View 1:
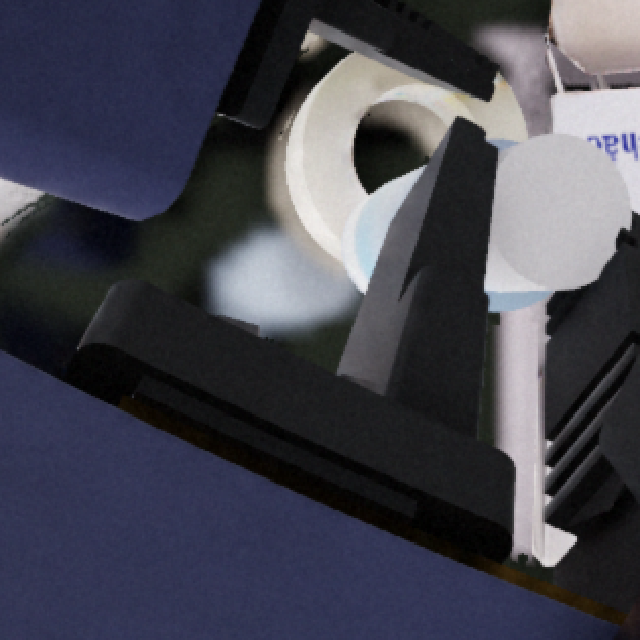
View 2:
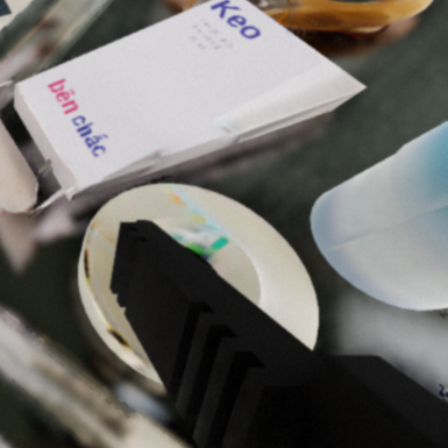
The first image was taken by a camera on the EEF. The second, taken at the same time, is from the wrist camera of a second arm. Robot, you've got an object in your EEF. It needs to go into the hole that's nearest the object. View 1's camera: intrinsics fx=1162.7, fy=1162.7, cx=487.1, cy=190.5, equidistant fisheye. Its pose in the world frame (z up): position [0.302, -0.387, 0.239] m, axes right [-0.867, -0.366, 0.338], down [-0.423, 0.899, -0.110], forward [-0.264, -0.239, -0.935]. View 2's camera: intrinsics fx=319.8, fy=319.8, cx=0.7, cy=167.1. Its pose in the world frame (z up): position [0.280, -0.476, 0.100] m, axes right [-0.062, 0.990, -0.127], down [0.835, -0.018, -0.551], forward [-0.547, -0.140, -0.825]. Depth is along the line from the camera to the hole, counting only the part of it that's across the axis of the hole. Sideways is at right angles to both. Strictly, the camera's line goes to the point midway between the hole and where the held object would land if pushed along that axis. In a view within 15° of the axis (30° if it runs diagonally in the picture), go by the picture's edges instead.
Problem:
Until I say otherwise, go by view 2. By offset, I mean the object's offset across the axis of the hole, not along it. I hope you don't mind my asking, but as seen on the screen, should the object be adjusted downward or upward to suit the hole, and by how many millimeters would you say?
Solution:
Upward, 11.2 mm
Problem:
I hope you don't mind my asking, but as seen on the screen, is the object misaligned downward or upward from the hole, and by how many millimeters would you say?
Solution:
Downward, 11.2 mm
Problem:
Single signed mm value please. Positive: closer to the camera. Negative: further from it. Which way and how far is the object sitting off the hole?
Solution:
-19.9
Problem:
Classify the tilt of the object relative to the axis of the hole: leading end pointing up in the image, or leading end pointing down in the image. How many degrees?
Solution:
Up, 4.1°
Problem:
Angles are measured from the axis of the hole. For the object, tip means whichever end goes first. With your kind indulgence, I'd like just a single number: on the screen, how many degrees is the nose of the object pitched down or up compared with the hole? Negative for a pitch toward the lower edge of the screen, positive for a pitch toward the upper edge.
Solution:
+4.1°
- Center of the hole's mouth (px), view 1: (418, 150)
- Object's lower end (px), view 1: (399, 247)
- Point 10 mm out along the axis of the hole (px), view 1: (433, 143)
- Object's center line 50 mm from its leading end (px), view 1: (472, 230)
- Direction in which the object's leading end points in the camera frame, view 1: [-0.27, 0.09, 0.96]
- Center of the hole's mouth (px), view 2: (190, 270)
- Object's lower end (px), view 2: (383, 241)
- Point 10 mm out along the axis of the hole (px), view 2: (208, 256)
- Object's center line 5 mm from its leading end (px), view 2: (414, 231)
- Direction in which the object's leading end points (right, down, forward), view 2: [0.08, 0.50, 0.86]
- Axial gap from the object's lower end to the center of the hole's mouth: 20.9 mm
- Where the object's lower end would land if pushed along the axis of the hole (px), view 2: (302, 275)
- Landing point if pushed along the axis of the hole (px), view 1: (370, 253)
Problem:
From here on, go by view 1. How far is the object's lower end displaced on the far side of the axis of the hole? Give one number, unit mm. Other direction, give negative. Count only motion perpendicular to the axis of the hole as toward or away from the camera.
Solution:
-16.7
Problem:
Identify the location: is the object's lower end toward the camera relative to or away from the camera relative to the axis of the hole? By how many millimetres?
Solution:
Toward, 16.7 mm
